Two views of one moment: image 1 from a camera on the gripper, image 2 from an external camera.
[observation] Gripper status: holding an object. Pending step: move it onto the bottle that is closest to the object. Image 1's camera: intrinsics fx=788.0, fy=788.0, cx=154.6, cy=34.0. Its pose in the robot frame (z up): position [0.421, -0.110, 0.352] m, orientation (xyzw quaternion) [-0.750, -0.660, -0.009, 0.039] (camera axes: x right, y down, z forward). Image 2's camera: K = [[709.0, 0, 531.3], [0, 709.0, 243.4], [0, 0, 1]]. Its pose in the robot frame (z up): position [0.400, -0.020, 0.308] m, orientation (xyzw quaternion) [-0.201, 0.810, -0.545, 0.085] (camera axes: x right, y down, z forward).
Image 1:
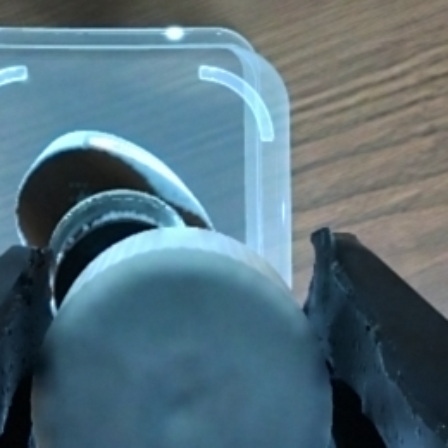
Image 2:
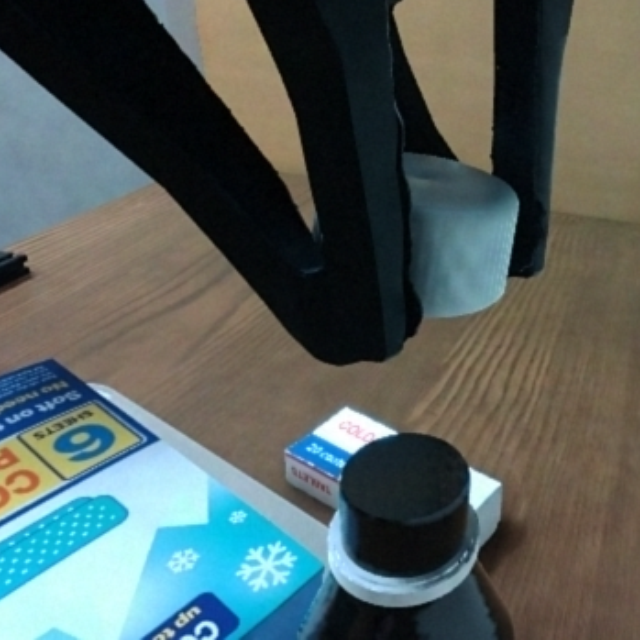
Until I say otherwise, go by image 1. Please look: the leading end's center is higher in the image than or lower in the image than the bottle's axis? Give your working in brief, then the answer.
Leading end at [180, 359], bottle at [123, 291]
Gap along the axis ≈ 46.2 mm
Pushed straight on, it lands at [154, 263]
Its miss has a component of 27.9 px up in the image
Scale that way ≈ 5.81 px/mm
Offset = 27.9 / 5.81 = 4.8 mm
Answer: higher
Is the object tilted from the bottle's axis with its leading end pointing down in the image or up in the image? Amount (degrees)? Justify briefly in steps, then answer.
Leading end at [180, 359]
10 mm back along its center line: [180, 388]
If it were straight, that would be at [189, 394]
The difference has a component of 6.4 px up in the image
At about 9.83 px/mm, that's 6.4 / 9.83 = 0.7 mm
Its back end leans asin(0.7 / 10) = 4° that way, so its leading end points down in the image
Answer: 4° down
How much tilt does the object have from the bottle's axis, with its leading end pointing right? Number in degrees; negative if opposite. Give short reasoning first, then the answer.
Leading end at [180, 359]
10 mm back along its center line: [180, 388]
If it were straight, that would be at [189, 394]
The difference has a component of 8.7 px left
At about 9.59 px/mm, that's 8.7 / 9.59 = 0.9 mm
Its back end leans asin(0.9 / 10) = 5° that way, so its leading end points right
Answer: 5
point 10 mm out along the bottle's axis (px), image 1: [125, 308]
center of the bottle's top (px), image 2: [405, 472]
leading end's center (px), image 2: [409, 272]
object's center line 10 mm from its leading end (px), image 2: [417, 212]
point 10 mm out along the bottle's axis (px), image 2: [406, 430]
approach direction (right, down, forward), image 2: [-0.08, 0.92, 0.39]
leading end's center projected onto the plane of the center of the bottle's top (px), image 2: [405, 499]
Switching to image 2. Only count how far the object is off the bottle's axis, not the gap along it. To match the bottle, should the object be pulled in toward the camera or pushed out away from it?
Pushed out
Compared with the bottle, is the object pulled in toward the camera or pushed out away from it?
Pulled in
